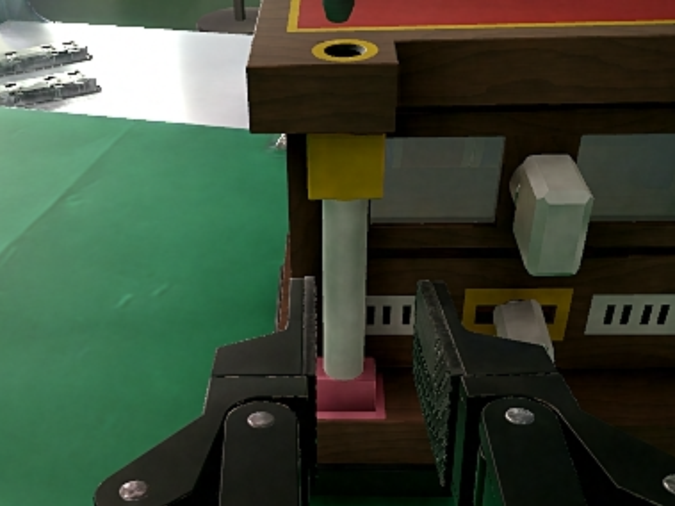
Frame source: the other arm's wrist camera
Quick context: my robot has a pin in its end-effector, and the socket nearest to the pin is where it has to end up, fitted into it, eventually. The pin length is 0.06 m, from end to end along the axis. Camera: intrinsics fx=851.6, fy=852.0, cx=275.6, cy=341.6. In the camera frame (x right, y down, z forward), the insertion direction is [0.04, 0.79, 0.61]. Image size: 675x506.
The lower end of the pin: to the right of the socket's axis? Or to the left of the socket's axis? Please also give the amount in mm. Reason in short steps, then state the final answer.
Lower end at (337, 19), socket at (344, 50)
Gap along the axis ≈ 7.6 mm
Pushed straight in, it lands at (337, 60)
Its miss has a component of 7.5 px to the left
Scale that way ≈ 5.16 px/mm
Offset = 7.5 / 5.16 = 1.5 mm
Answer: Left, 1.5 mm
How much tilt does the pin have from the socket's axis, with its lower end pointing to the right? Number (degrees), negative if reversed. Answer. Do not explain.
-3
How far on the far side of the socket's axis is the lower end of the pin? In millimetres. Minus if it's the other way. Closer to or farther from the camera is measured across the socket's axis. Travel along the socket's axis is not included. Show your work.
Lower end at (337, 19), socket at (344, 50)
Gap along the axis ≈ 7.6 mm
Pushed straight in, it lands at (337, 60)
Its miss has a component of 10.1 px nearer to the camera
Scale that way ≈ 1.75 px/mm
Offset = 10.1 / 1.75 = 5.8 mm
Answer: -5.8
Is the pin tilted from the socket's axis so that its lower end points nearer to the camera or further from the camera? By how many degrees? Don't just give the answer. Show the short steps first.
If it were straight, the pin would be seen about 73° from end-on
It's seen about 67° from end-on
Its top leans 73 - 67 = 6° nearer to the camera, so its lower end points further from the camera
Answer: Further, 6°
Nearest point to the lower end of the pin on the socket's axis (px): (345, 10)
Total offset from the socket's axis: 6.0 mm
